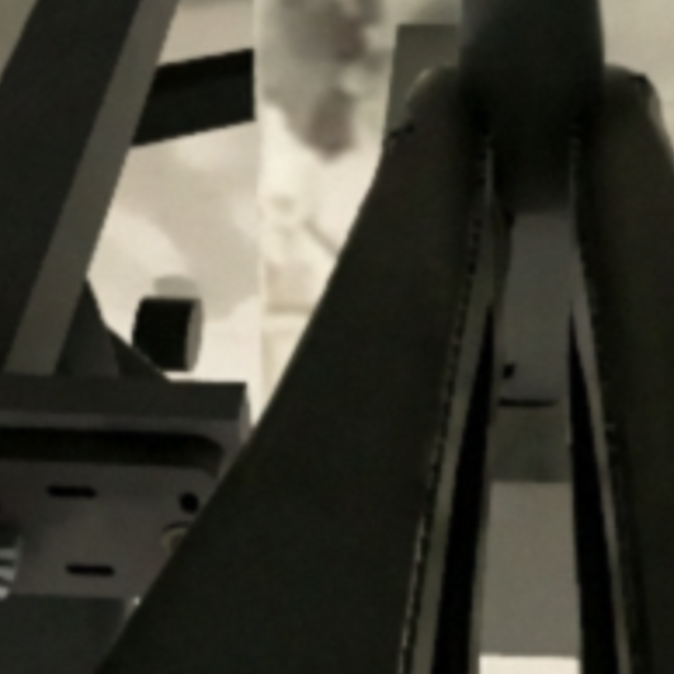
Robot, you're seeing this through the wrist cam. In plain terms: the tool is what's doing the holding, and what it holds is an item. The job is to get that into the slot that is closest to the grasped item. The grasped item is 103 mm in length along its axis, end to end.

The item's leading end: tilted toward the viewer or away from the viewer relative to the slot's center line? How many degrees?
17° away
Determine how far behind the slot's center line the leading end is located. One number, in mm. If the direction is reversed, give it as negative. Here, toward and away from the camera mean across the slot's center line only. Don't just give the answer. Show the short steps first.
Leading end at (534, 389), slot at (509, 389)
Gap along the axis ≈ 2.8 mm
Pushed straight in, it lands at (535, 407)
Its miss has a component of 18.2 px toward the viewer
Scale that way ≈ 10.03 px/mm
Offset = 18.2 / 10.03 = 1.8 mm
Answer: -1.8
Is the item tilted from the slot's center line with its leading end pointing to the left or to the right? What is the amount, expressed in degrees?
1° right
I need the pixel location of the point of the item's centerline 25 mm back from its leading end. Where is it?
(532, 283)
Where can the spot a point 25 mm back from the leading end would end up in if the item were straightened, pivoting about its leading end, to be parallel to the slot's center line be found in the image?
(533, 201)
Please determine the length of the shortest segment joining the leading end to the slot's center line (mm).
3.0
